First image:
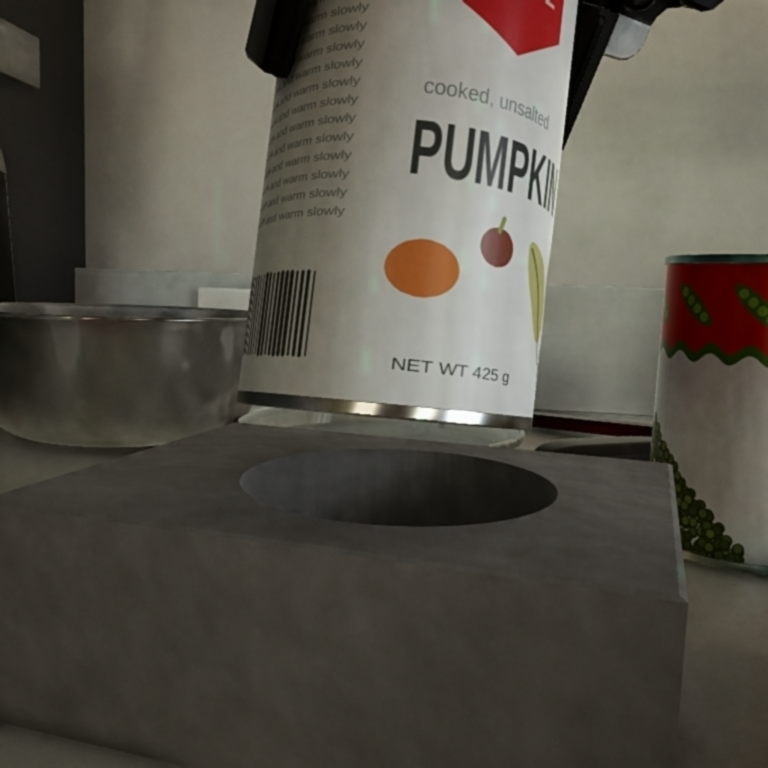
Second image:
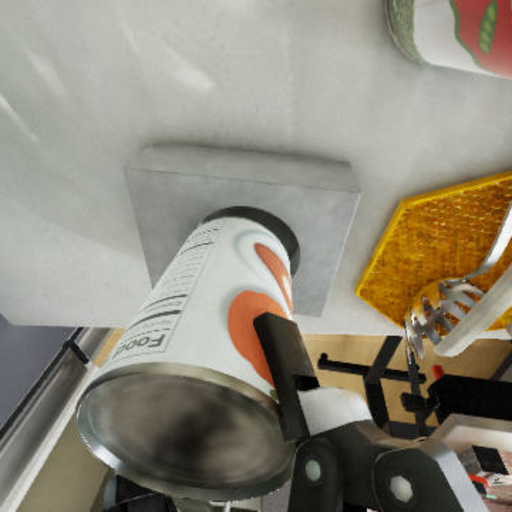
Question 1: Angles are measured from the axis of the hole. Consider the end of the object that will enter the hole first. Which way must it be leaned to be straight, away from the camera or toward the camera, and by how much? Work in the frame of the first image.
Away from the camera, 8.8°
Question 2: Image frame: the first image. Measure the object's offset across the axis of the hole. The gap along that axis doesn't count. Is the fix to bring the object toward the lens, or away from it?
Toward the lens, 2.2 mm.
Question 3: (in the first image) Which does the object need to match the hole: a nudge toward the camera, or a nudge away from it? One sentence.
It needs a nudge toward the camera.
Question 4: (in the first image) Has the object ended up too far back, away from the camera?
Yes
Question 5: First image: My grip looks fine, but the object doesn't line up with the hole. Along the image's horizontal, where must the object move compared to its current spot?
To the right of it.
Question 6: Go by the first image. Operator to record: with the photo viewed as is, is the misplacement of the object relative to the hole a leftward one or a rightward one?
Leftward
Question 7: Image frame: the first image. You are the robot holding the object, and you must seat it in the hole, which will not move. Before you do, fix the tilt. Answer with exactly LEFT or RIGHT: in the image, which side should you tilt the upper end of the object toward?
LEFT
